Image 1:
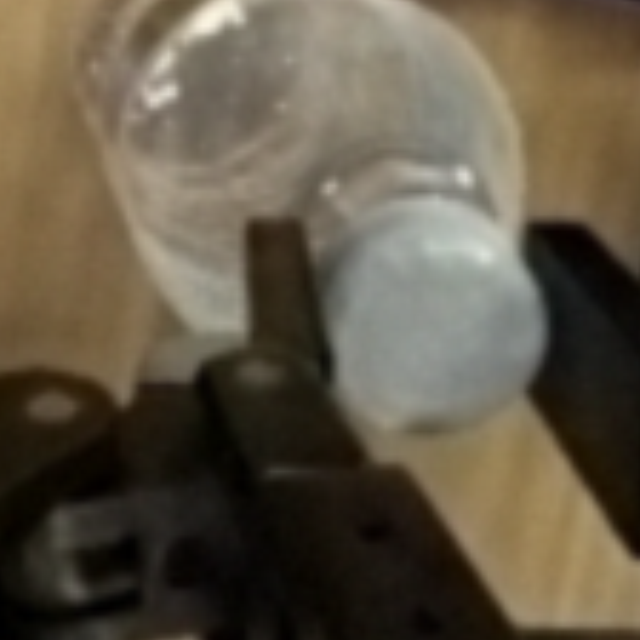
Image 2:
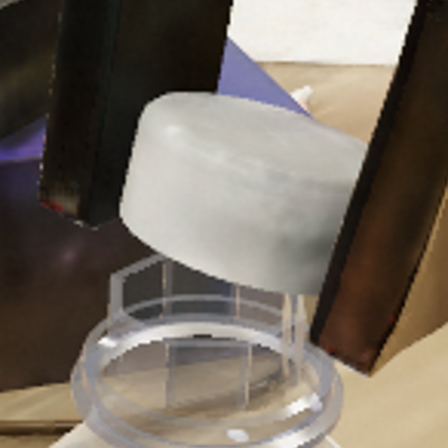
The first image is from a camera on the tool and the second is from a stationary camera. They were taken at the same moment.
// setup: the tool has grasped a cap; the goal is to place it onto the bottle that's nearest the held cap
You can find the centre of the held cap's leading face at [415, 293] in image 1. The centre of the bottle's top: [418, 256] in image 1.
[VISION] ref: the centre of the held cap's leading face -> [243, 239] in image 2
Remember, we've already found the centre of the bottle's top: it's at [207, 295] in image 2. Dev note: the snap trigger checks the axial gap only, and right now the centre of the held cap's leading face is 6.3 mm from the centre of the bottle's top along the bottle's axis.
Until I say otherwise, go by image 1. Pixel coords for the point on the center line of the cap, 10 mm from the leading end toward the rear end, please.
[433, 343]
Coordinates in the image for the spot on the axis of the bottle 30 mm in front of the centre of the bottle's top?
[510, 345]
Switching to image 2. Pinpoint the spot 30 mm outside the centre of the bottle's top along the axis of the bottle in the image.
[225, 14]
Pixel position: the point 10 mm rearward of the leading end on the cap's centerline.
[272, 147]
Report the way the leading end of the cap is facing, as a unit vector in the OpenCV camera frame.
[-0.24, 0.85, 0.48]
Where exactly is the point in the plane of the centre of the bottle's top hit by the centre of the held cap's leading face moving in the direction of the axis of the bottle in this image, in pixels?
[239, 293]
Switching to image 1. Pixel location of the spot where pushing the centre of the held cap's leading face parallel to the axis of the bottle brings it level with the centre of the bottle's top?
[400, 277]
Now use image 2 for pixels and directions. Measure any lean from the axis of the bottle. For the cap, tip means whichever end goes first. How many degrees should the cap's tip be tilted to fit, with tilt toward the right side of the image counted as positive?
13°
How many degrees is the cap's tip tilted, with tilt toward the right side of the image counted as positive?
-13°
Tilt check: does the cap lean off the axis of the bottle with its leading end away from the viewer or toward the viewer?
Toward
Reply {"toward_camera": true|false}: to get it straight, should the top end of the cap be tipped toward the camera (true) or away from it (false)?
{"toward_camera": true}
